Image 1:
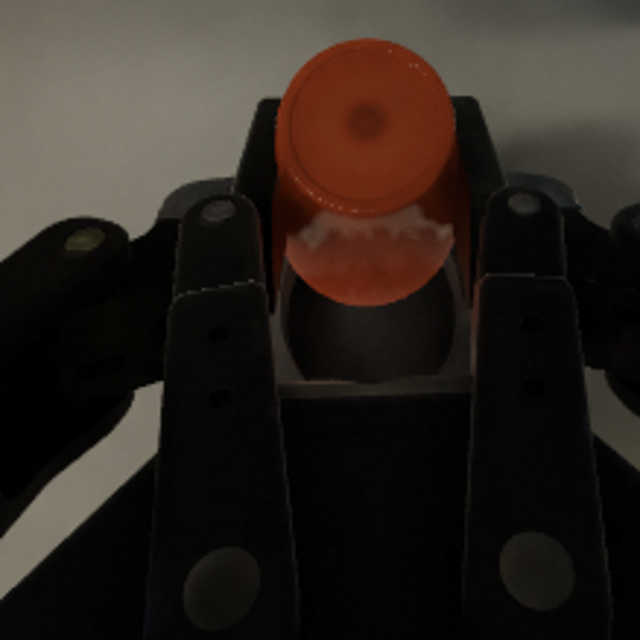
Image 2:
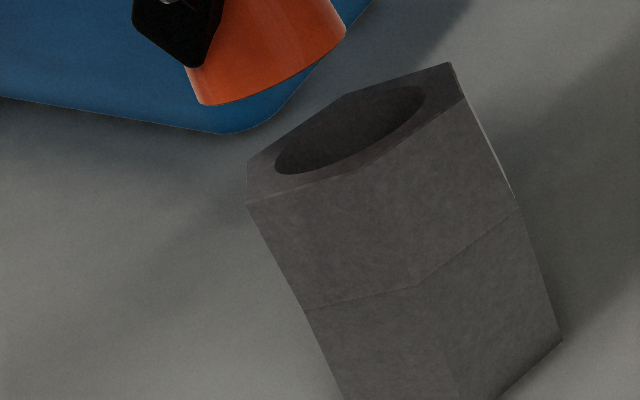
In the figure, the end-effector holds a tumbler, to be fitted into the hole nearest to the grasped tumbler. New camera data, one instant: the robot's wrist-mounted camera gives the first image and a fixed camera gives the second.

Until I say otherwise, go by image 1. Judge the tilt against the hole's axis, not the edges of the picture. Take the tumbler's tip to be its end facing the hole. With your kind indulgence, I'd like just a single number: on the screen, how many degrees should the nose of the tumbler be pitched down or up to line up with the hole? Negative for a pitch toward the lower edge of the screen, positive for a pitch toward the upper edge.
-2°

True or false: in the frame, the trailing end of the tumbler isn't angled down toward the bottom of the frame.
False

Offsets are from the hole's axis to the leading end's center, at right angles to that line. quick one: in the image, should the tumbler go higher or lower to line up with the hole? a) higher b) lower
b

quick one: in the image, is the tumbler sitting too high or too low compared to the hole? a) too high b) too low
a

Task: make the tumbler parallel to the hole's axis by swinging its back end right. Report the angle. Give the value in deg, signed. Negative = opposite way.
0
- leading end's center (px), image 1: [368, 200]
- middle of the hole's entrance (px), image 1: [371, 297]
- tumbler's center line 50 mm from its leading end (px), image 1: [366, 125]
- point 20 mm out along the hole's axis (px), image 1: [370, 278]
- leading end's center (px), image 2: [272, 64]
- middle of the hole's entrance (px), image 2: [349, 129]
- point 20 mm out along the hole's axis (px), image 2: [313, 58]
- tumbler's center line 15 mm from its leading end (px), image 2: [245, 11]
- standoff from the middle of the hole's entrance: 20.8 mm
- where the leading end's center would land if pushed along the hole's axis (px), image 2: [309, 135]
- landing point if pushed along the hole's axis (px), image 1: [369, 225]

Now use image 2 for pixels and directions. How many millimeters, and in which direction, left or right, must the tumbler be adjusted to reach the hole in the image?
9.6 mm, right

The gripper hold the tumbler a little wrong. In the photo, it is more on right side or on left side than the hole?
Left side
